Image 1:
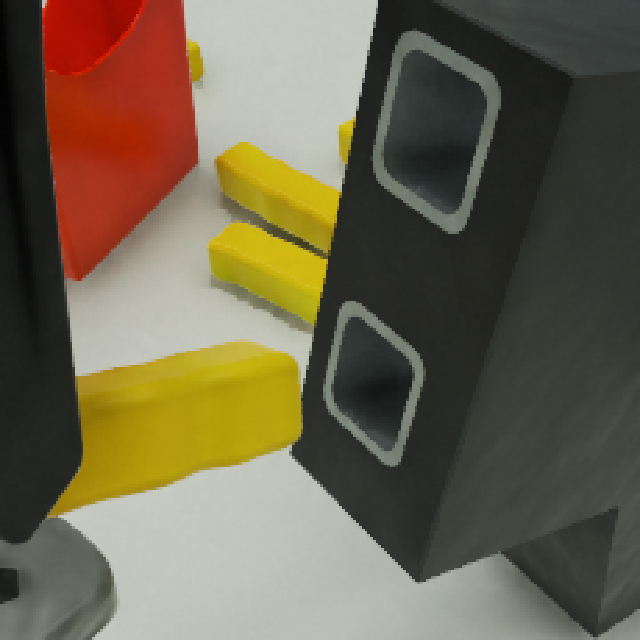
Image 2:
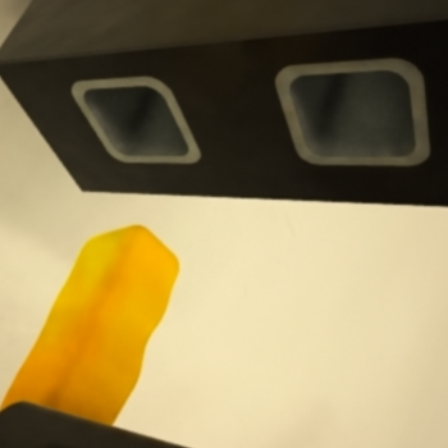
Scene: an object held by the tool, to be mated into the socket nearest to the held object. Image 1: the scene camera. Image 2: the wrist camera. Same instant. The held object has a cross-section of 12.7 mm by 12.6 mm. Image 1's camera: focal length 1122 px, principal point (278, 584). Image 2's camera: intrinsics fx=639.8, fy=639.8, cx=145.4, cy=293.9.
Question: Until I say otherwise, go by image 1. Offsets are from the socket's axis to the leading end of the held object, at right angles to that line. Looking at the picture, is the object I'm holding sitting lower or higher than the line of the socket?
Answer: higher

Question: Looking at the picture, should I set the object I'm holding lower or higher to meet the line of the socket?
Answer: lower

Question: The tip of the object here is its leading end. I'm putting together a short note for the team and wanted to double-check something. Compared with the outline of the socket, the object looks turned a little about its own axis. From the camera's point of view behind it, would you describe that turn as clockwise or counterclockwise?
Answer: Counterclockwise

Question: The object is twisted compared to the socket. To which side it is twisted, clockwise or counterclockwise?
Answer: Counterclockwise

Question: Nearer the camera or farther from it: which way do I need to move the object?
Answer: Farther from it.
